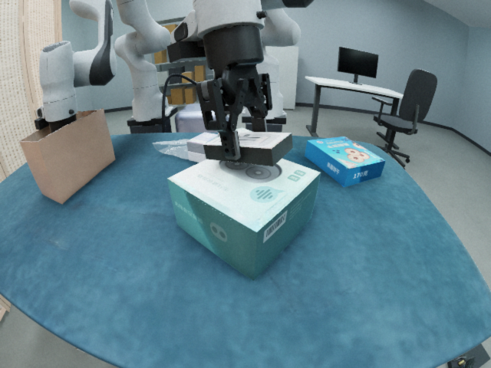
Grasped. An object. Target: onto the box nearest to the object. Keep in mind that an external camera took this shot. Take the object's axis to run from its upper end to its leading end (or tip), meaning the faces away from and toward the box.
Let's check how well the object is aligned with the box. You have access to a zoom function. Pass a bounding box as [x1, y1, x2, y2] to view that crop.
[130, 60, 400, 330]
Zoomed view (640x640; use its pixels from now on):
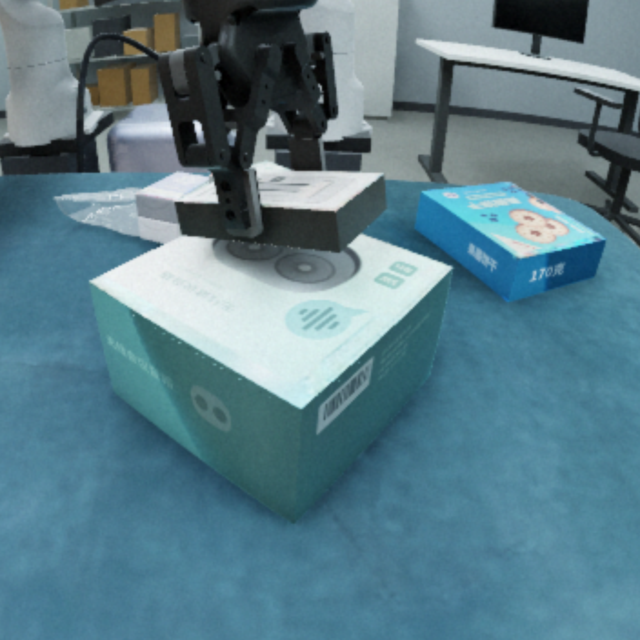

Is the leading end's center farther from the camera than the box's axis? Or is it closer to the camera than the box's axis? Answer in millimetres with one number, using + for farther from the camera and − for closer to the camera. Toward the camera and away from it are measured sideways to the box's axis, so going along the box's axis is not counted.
21

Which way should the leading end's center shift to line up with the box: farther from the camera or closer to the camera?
Closer

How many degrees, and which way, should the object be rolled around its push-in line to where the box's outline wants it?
8.0° clockwise.

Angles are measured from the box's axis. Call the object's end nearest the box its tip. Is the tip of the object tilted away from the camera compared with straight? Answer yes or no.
no

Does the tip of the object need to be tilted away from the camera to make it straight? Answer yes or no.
yes

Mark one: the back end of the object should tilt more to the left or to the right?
right
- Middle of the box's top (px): (276, 272)
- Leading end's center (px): (282, 222)
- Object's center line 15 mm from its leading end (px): (279, 199)
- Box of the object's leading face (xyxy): [178, 200, 388, 253]
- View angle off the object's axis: 70.9°
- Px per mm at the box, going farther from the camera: 0.8
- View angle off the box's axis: 59.5°
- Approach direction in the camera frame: [0.00, 0.84, 0.54]
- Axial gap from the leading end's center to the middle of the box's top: 24 mm
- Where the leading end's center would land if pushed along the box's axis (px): (282, 256)
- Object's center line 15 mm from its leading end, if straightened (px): (283, 199)
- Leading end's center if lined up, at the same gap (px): (276, 237)
